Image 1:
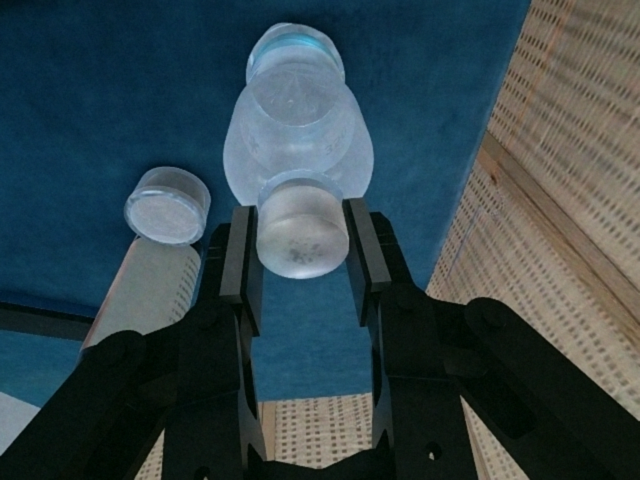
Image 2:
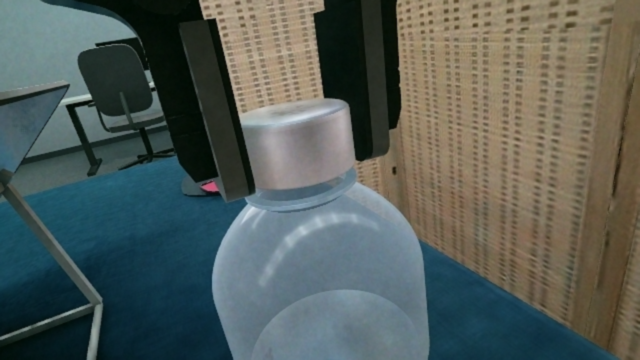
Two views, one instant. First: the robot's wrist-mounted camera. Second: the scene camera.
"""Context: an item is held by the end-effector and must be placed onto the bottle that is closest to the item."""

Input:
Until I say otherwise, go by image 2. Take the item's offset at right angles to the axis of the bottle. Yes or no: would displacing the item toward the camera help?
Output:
No

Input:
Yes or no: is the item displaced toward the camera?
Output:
Yes

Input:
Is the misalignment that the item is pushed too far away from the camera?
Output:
No
